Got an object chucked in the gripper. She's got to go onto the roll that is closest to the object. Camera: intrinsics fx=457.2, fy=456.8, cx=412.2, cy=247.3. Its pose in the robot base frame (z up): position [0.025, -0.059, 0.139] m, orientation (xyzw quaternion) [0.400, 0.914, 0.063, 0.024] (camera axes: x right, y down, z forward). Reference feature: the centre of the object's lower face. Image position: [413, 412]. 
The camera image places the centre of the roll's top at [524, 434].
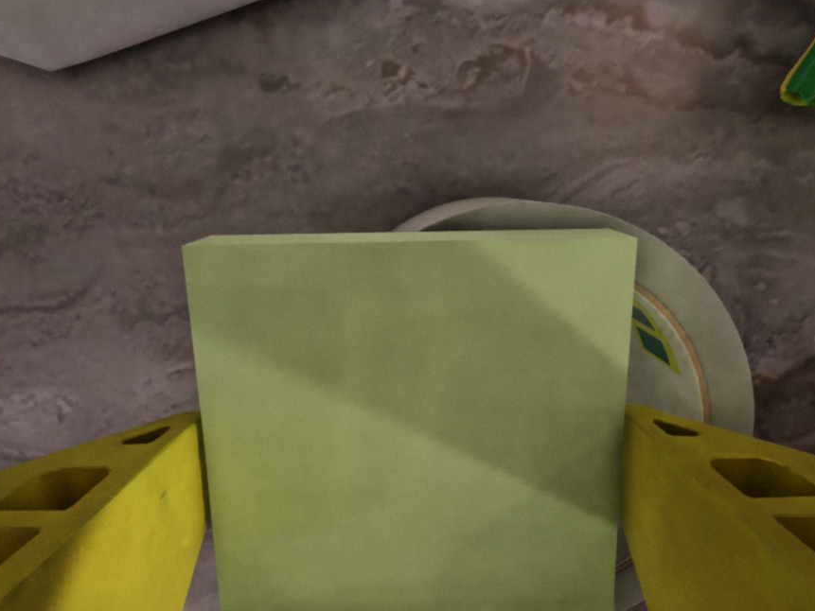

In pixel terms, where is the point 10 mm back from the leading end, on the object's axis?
[412, 441]
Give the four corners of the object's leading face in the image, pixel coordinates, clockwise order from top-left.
[210, 235], [610, 228], [589, 566], [244, 570]
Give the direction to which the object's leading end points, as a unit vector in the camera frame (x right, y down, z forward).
[0.00, -0.19, 0.98]
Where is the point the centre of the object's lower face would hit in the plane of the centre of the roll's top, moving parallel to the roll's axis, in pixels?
[412, 405]
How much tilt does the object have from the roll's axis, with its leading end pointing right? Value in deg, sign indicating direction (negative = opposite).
1
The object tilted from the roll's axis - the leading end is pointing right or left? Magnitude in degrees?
Right, 1°
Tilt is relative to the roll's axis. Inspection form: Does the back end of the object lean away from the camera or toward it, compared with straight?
The back end leans 3° away from the camera.
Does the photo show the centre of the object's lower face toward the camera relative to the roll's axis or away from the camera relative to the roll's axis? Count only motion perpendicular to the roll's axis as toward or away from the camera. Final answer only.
Toward
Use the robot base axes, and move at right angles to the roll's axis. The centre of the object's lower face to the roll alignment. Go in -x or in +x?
-x
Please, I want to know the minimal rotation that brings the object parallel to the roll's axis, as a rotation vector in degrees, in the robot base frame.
[2, -3, 0]
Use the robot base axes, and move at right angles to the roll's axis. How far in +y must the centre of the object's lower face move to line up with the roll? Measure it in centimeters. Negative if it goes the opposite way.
2.2
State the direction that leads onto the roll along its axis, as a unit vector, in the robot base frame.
[0.00, 0.00, -1.00]
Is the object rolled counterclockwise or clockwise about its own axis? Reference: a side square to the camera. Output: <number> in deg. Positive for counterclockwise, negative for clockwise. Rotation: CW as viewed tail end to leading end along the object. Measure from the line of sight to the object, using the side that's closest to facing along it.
1
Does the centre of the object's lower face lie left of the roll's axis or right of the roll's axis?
Left
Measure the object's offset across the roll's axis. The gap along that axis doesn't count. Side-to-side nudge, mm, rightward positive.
22 mm
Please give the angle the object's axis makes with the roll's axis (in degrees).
3°
